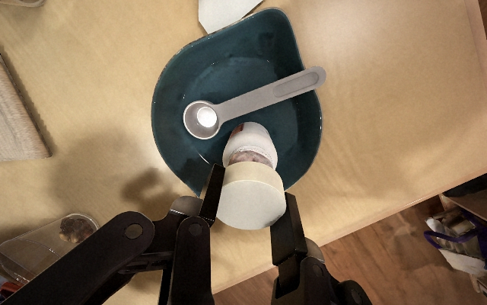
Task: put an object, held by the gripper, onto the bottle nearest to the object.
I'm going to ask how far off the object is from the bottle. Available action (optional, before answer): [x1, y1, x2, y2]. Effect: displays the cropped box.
[190, 110, 310, 230]
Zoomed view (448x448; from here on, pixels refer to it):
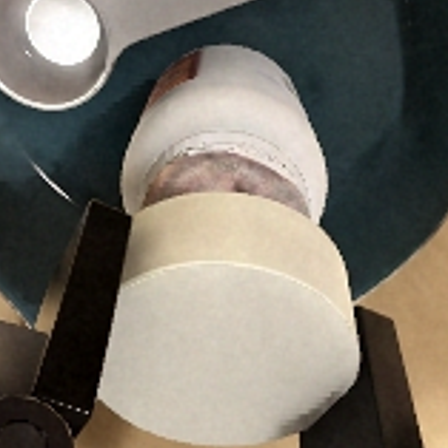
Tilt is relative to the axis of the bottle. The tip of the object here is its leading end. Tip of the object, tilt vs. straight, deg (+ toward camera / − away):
13.9°
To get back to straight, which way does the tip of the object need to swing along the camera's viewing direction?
Away from the camera
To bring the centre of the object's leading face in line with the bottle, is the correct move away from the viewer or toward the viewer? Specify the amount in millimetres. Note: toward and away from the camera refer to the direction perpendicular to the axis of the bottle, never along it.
0.4 mm away
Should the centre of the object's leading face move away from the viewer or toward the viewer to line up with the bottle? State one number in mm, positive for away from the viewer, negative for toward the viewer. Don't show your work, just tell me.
0.4
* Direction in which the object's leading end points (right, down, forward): [0.05, -0.56, 0.83]
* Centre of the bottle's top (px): (221, 236)
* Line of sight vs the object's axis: 45.3 degrees
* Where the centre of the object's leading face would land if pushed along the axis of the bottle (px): (220, 234)
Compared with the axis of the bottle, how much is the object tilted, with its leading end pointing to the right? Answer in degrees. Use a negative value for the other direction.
0.8
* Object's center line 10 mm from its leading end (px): (219, 333)
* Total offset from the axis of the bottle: 0.4 mm
